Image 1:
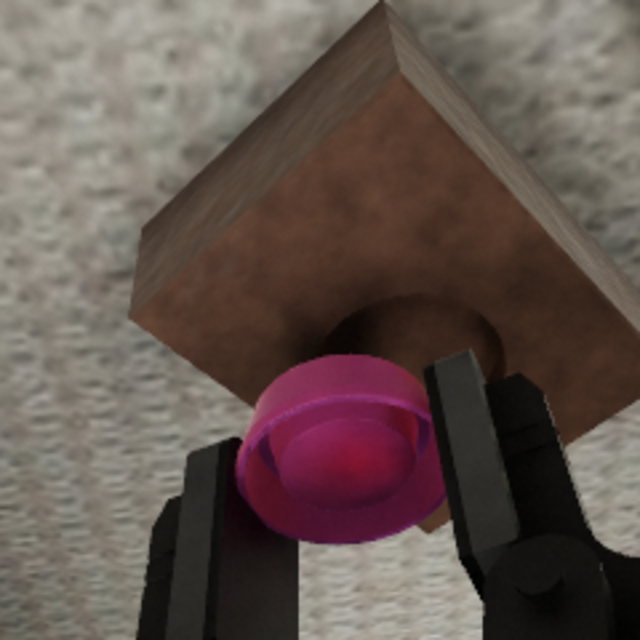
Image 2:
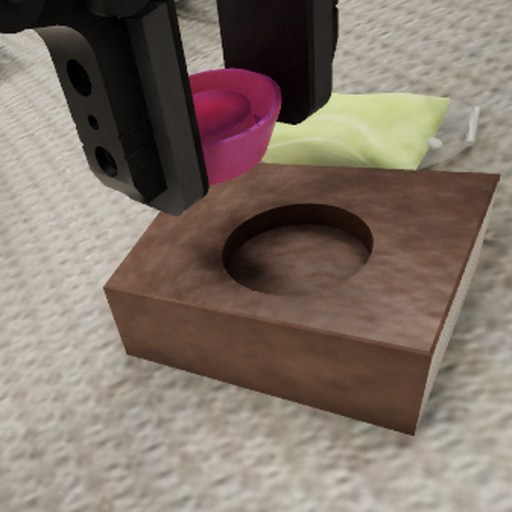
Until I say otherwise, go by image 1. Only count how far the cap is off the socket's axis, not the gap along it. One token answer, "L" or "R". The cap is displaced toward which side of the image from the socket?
L
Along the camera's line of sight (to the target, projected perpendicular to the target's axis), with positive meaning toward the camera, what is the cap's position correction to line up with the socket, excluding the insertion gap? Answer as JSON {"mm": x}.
{"mm": -14}
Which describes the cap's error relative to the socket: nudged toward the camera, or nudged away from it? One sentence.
It's nudged toward the camera.
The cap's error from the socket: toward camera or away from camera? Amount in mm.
Toward camera, 14 mm.
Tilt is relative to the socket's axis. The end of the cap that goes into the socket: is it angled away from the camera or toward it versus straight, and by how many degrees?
Toward the camera, 4°
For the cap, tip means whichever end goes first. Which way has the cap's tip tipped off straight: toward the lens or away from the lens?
Toward the lens, by 4°.
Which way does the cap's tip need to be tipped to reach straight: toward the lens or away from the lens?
Away from the lens, by 4°.
